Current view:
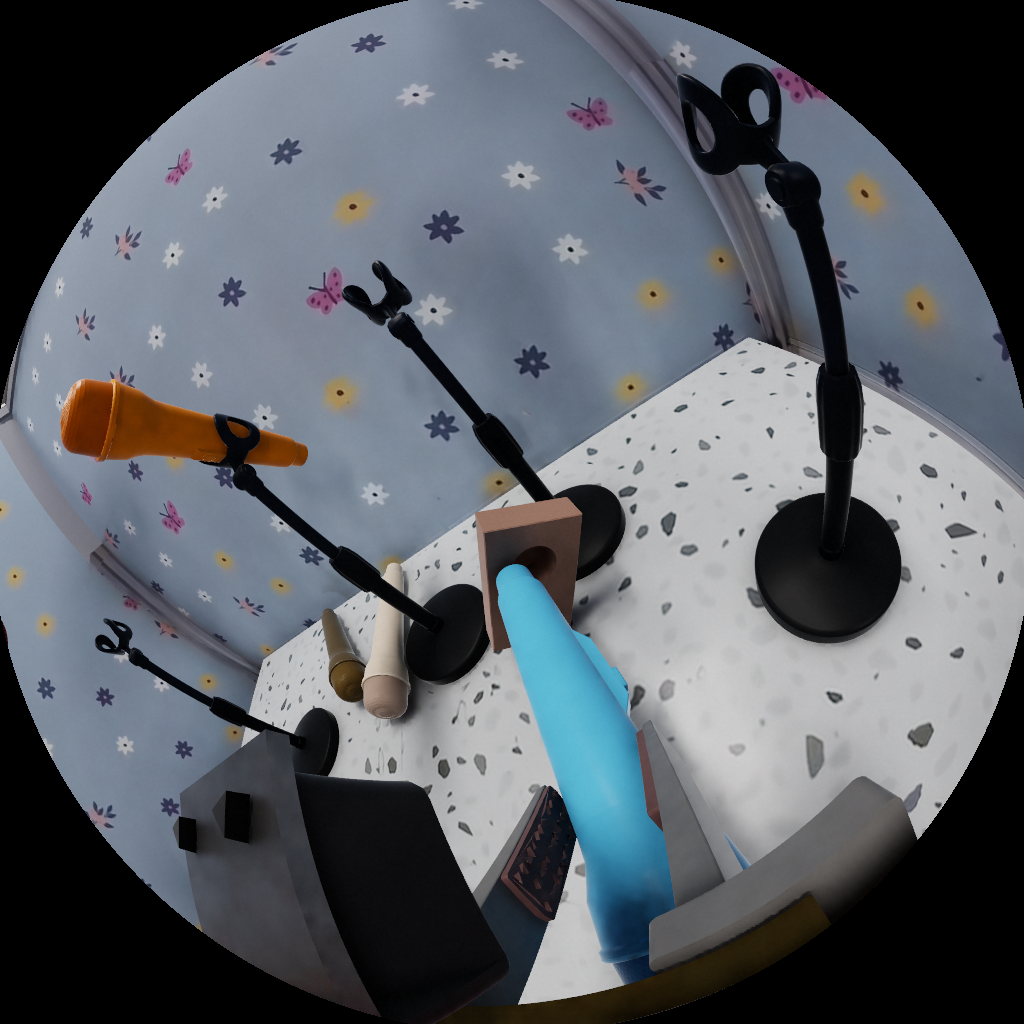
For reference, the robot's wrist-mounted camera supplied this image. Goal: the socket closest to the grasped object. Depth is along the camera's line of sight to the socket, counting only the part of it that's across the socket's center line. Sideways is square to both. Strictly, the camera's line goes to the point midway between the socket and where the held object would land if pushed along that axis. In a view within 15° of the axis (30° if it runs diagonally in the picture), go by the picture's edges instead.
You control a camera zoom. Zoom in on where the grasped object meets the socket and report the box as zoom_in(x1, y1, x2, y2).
zoom_in(410, 470, 640, 700)
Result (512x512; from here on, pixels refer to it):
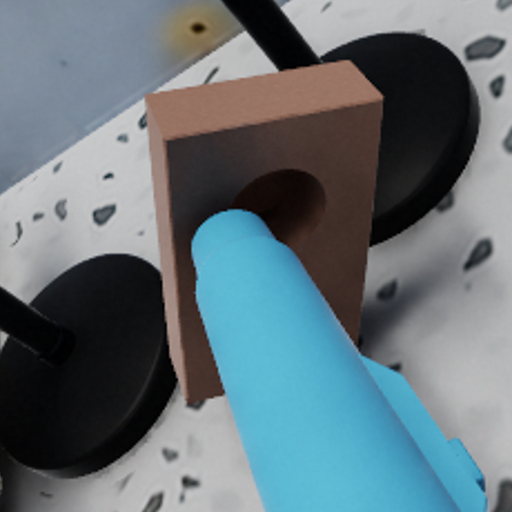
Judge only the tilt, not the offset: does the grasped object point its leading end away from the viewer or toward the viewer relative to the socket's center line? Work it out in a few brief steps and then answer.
Leading end at (229,242)
50 mm back along its center line: (281,350)
If it were straight, that would be at (290,369)
The difference has a component of 18.9 px toward the viewer
At about 2.53 px/mm, that's 18.9 / 2.53 = 7.5 mm
Its back end leans asin(7.5 / 50) = 9° that way, so its leading end points away from the viewer
=> away
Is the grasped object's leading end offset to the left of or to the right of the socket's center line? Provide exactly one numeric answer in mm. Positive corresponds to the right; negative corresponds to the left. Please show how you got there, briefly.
Leading end at (229,242), socket at (277,213)
Gap along the axis ≈ 6.0 mm
Pushed straight in, it lands at (223,229)
Its miss has a component of 54.8 px to the left
Scale that way ≈ 3.42 px/mm
Offset = 54.8 / 3.42 = 16.0 mm
=> -16.0
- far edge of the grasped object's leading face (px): (245,270)
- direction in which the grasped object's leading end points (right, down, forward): [-0.24, -0.35, 0.90]
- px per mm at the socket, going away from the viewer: 2.5
